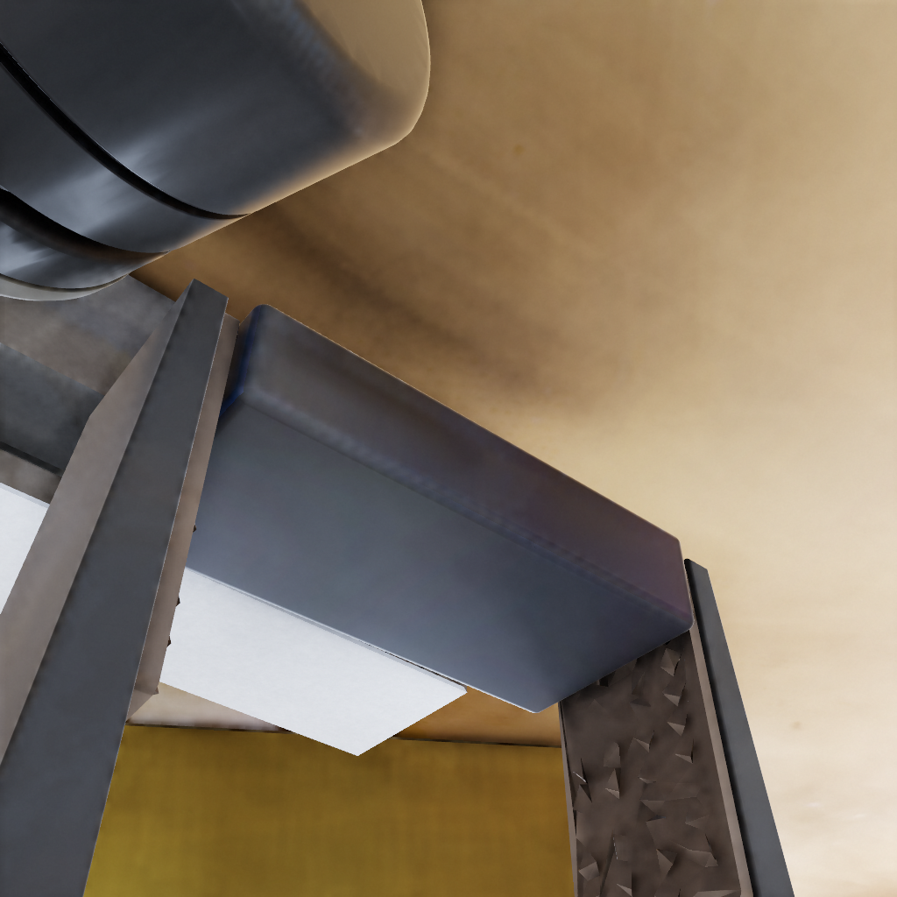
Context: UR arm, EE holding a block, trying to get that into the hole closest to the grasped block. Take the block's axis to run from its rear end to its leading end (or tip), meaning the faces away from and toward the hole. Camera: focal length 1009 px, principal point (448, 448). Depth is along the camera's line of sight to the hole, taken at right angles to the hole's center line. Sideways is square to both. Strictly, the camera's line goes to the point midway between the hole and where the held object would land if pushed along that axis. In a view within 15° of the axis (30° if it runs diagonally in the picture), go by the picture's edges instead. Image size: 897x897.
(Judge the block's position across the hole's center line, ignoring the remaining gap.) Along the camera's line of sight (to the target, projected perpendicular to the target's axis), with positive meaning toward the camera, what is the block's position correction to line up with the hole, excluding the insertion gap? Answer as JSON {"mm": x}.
{"mm": 3}
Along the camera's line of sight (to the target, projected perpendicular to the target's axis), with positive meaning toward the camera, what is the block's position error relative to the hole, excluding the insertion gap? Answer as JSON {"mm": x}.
{"mm": -3}
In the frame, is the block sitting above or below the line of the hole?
Below
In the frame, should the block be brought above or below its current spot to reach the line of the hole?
Above
